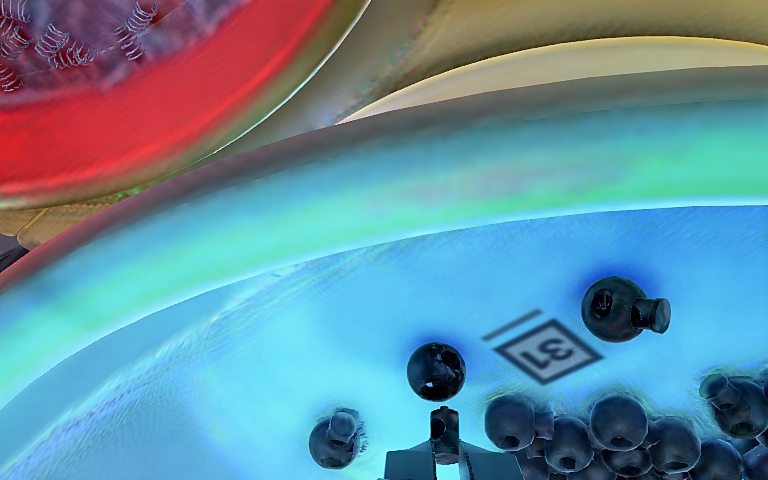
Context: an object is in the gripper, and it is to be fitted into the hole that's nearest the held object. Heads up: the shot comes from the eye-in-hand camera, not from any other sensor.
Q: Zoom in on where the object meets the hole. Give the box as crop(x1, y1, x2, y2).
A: crop(370, 310, 520, 460)
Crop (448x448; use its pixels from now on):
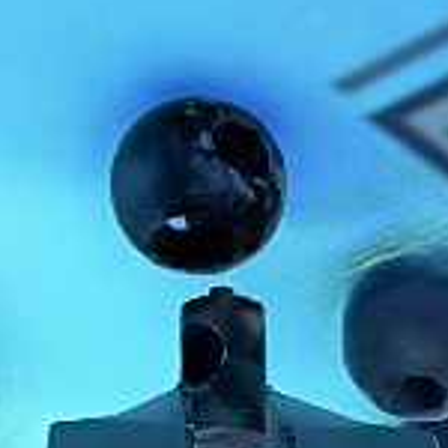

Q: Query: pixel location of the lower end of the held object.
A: (221, 290)

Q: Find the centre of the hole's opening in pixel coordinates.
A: (196, 242)

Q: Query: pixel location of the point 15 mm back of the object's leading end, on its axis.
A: (224, 441)

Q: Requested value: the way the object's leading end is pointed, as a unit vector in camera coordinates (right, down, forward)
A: [0.03, -0.81, 0.58]

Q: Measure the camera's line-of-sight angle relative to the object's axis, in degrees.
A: 66°

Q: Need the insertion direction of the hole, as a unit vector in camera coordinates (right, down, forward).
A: [0.07, -0.71, 0.70]

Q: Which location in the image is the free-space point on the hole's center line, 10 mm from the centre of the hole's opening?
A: (193, 329)

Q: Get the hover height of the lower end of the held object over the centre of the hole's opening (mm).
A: 7.5 mm

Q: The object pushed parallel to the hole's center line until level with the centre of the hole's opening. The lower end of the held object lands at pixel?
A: (223, 225)

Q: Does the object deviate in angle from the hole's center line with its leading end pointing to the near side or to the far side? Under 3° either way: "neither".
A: Near side

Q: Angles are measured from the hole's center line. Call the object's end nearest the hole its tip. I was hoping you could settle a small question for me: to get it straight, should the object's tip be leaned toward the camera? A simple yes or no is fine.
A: No

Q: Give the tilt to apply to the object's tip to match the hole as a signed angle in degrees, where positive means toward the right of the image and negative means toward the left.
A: +2°

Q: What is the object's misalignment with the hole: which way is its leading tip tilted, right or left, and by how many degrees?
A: Left, 2 degrees

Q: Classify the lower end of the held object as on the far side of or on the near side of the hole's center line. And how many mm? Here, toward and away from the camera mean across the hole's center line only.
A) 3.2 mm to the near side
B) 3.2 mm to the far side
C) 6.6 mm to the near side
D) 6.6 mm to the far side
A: A

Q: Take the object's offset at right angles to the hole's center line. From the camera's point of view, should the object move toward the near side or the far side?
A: Toward the far side.

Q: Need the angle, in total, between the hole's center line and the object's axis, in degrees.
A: 9°
